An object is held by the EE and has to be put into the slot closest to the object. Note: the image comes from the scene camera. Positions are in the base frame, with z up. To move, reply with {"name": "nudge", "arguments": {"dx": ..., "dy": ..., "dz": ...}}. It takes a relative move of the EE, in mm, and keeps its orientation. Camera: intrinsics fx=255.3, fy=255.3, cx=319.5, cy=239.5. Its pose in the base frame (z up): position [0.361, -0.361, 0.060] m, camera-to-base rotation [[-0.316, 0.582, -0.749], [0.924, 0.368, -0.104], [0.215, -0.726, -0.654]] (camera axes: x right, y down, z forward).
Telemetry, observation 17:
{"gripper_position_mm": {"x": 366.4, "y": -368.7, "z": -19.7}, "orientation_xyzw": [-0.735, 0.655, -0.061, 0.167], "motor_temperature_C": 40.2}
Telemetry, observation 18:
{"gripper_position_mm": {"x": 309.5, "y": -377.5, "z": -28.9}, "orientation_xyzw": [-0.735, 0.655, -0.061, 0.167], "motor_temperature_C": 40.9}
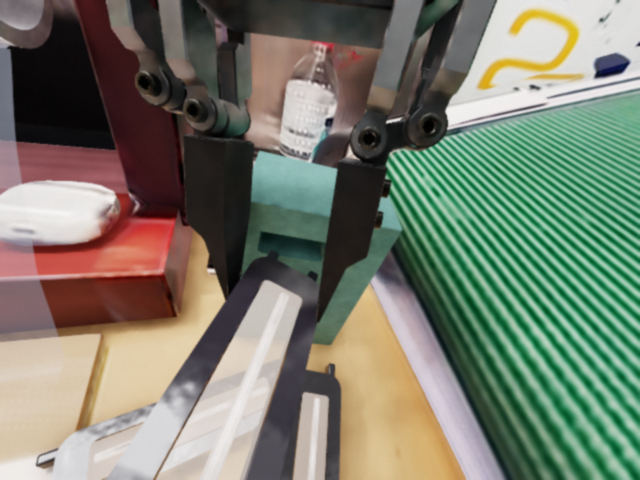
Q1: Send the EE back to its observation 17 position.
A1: {"name": "nudge", "arguments": {"dx": 56.9, "dy": 8.8, "dz": 9.2}}
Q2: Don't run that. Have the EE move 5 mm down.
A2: {"name": "nudge", "arguments": {"dx": 0.0, "dy": 0.0, "dz": -5.0}}
